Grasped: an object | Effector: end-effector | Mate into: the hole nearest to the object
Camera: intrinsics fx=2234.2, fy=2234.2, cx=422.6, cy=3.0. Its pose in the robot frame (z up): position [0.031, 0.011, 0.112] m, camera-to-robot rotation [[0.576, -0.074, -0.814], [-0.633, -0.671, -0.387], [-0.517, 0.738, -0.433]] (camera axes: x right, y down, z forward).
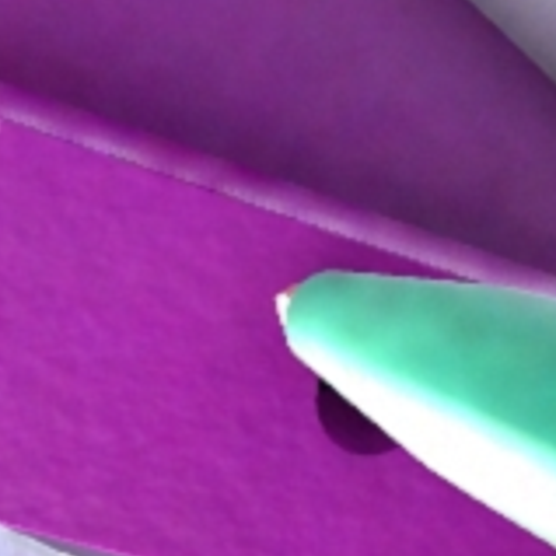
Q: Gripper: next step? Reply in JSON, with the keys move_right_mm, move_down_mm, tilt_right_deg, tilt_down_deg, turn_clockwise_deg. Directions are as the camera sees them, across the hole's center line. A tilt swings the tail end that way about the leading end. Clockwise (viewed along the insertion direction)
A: {"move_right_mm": 9.8, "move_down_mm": 10.4, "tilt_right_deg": -4, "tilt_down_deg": 4, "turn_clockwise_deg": 0}
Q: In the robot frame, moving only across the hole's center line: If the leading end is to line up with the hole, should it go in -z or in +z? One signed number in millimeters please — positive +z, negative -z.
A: 0.2
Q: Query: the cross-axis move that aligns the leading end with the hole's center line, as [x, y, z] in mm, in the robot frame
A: [0.0, -14.3, 0.2]
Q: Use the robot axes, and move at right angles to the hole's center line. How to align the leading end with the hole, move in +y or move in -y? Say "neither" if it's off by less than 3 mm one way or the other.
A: -y
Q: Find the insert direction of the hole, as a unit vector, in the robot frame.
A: [-0.96, 0.00, -0.27]
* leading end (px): (281, 299)
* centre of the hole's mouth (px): (376, 393)
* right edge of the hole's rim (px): (435, 384)
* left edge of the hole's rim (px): (315, 401)
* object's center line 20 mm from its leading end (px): (387, 343)
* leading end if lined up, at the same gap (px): (386, 400)
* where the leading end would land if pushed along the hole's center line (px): (272, 292)
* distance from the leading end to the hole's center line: 14.3 mm
